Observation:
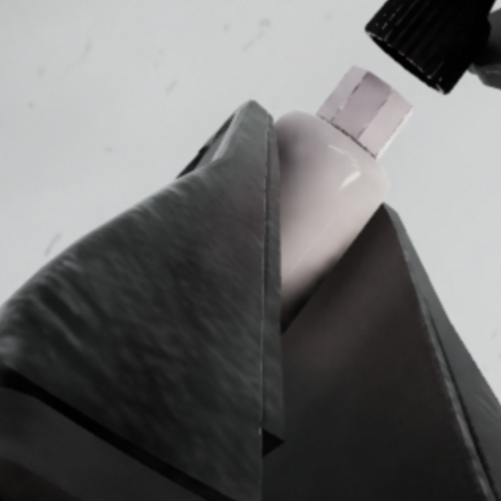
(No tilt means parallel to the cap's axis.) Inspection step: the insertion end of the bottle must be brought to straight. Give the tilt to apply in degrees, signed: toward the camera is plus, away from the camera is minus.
7°

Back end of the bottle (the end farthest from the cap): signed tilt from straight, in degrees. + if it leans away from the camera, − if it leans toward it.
-7°

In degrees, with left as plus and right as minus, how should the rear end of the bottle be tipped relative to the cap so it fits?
+2°

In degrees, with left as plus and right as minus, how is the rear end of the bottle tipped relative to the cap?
-2°

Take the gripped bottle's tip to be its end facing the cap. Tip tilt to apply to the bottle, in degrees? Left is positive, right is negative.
-2°
